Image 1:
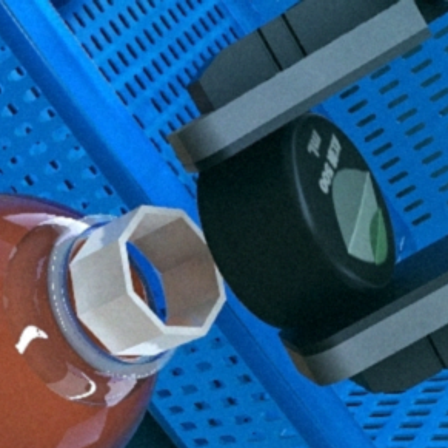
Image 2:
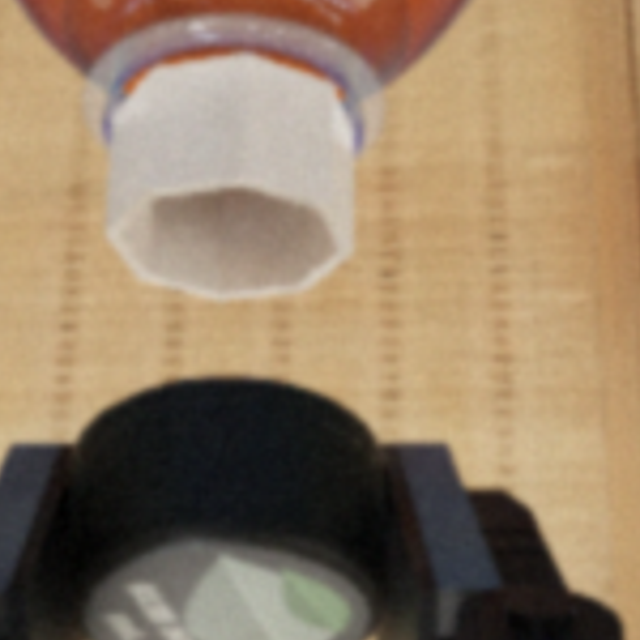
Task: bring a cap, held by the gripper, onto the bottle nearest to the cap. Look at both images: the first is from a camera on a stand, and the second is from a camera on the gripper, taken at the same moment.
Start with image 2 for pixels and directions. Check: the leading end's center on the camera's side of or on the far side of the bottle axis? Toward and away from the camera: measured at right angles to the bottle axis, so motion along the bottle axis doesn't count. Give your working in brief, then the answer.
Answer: Image 2: leading end at [227, 465], bottle at [231, 244]
Image 1: leading end at [253, 239], bottle at [173, 270]
Let g be the gap along the axis, d the offset away from image 2's camera, and s the offset to the right in image 2
s ≈ 0.3 mm
In image 2 it looks 21.6 mm out along the axis: 0.87 g + 0.49 d = 21.6
In image 1 it looks 13.6 mm out along the axis: 0.73 g - 0.68 d + 0.08 s = 13.6
Solving: g = 22.5 mm, d = 4.2 mm
Answer: Far side

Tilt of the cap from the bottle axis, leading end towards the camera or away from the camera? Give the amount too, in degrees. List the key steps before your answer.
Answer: If it were straight, the cap would be seen about 69° from end-on
It's seen about 57° from end-on
Its back end leans 69 - 57 = 12° towards the camera, so its leading end points away from the camera
Answer: 12 degrees away

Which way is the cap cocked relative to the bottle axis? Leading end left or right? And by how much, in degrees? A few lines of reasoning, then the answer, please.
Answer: Leading end at [227, 465]
10 mm back along its center line: [227, 554]
If it were straight, that would be at [224, 562]
The difference has a component of 2.9 px right
At about 10.47 px/mm, that's 2.9 / 10.47 = 0.3 mm
Its back end leans asin(0.3 / 10) = 2° that way, so its leading end points left
Answer: 2 degrees left
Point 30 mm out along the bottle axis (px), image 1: [300, 212]
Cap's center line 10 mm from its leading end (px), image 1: [307, 215]
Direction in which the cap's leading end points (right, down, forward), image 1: [-0.71, 0.35, 0.61]
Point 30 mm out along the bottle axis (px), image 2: [222, 524]
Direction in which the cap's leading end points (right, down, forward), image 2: [-0.01, -0.83, 0.56]
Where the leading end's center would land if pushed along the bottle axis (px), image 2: [233, 263]
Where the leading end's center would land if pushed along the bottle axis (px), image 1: [161, 281]

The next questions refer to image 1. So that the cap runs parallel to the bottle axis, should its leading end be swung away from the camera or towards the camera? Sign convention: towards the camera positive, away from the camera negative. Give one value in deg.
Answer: -12

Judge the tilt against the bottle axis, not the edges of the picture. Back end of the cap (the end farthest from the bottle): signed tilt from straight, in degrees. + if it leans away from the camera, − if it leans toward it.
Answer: 12°
